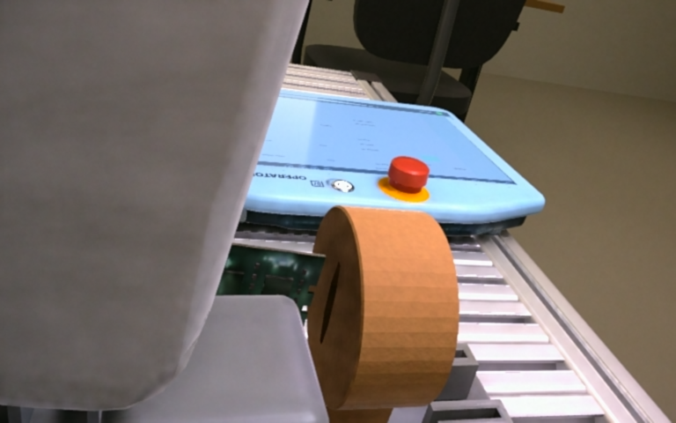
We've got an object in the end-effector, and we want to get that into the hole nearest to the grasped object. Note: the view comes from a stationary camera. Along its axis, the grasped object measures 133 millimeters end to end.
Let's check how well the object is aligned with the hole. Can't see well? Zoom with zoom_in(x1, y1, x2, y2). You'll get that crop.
zoom_in(210, 180, 430, 400)
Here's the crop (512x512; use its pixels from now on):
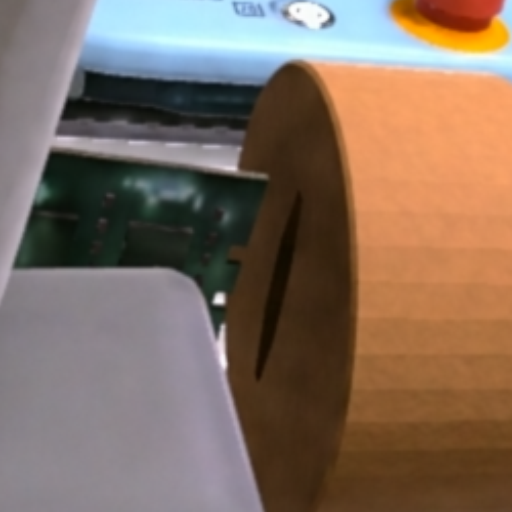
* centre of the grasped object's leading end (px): (240, 265)
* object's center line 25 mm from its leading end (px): (54, 245)
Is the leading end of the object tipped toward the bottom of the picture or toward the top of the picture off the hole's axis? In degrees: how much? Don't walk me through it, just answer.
down, 5°
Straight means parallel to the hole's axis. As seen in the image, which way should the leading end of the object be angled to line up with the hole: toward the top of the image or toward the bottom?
top
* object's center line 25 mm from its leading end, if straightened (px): (52, 261)
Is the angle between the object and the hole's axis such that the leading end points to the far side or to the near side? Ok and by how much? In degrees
far side, 1°
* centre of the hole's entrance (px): (277, 289)
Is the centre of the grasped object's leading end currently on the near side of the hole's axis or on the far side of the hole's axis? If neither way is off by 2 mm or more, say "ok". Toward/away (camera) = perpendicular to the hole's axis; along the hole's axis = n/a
near side
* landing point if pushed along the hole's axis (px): (283, 266)
